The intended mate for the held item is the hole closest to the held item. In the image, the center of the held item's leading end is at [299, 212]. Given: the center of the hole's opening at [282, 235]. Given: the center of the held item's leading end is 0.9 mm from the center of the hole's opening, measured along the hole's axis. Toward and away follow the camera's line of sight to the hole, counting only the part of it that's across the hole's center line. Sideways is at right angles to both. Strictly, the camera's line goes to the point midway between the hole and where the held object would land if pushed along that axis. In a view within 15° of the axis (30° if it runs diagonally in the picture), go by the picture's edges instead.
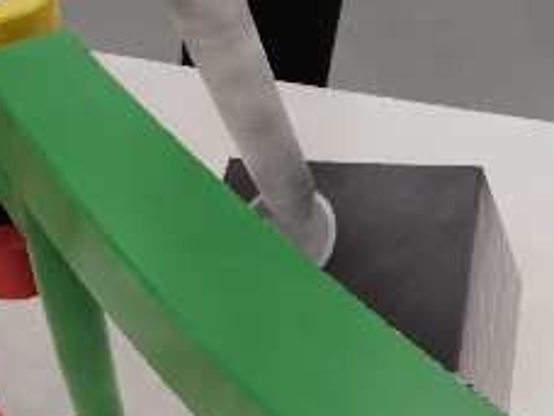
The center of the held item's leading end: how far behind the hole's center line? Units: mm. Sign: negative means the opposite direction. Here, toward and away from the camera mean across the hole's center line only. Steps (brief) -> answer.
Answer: Leading end at [299, 212], hole at [282, 235]
Gap along the axis ≈ 0.9 mm
Pushed straight in, it lands at [302, 215]
Its miss has a component of 0.2 px toward the viewer
Scale that way ≈ 7.15 px/mm
Offset = 0.2 / 7.15 = 0.0 mm
So: 0.0

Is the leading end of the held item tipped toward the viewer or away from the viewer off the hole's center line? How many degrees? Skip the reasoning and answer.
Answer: Away, 3 deg

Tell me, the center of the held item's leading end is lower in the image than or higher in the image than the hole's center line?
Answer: Higher

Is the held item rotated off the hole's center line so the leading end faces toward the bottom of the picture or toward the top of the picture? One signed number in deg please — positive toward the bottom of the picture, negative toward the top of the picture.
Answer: 10

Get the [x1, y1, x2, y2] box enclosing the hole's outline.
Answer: [238, 190, 329, 283]
